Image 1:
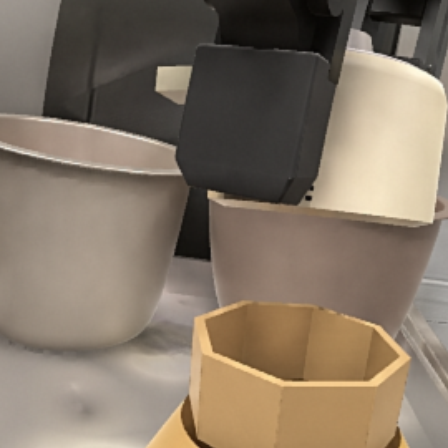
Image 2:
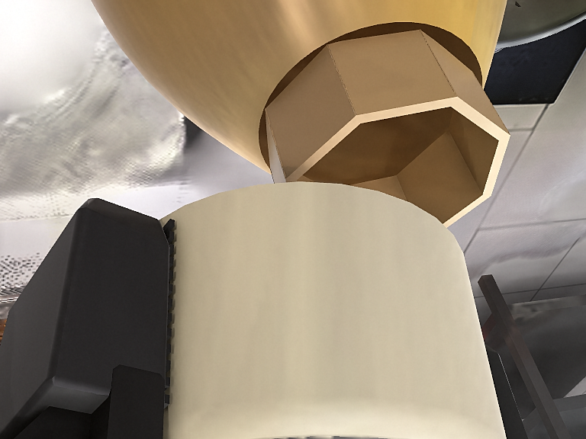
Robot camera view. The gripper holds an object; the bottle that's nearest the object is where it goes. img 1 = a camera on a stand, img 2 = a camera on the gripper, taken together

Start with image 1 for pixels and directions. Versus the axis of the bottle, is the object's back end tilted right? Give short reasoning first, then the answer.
Leading end at x=319, y=217
20 mm back along its center line: x=336, y=97
If it were straight, that would be at x=341, y=95
The difference has a component of 5.1 px left
At about 6.17 px/mm, that's 5.1 / 6.17 = 0.8 mm
Its back end leans asin(0.8 / 20) = 2° that way, so its leading end points right
Final answer: No
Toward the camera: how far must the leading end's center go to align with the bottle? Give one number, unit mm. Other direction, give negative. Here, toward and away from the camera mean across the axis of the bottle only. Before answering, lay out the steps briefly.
Image 1: leading end at x=319, y=217, bottle at x=300, y=338
Image 2: leading end at x=293, y=283, bottle at x=395, y=188
Let g be the gap along the axis, d the offset away from image 1's camera, and s the offset to the right in image 1
s ≈ -0.1 mm
In image 1 it looks 19.8 mm out along the axis: 0.93 g + 0.37 d = 19.8
In image 2 it looks -14.3 mm across the axis (right is positive): -0.8 d + 0.59 s = -14.3
Solving: g = 14.2 mm, d = 17.8 mm
Final answer: 17.8
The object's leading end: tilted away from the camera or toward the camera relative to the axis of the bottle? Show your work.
If it were straight, the object would be seen about 80° from end-on
It's seen about 90° from end-on
Its back end leans 90 - 80 = 10° away from the camera, so its leading end points toward the camera
Final answer: Toward
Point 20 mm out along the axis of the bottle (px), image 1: x=323, y=198
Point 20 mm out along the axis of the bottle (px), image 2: x=450, y=318
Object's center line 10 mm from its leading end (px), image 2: x=297, y=366
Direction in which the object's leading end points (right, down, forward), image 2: [-0.04, -0.79, 0.62]
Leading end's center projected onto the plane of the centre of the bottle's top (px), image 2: x=267, y=187
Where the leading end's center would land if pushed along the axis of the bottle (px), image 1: x=305, y=299
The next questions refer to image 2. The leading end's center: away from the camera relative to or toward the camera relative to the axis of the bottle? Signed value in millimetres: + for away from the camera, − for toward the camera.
-8.8
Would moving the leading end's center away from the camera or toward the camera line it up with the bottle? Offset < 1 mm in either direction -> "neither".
Away
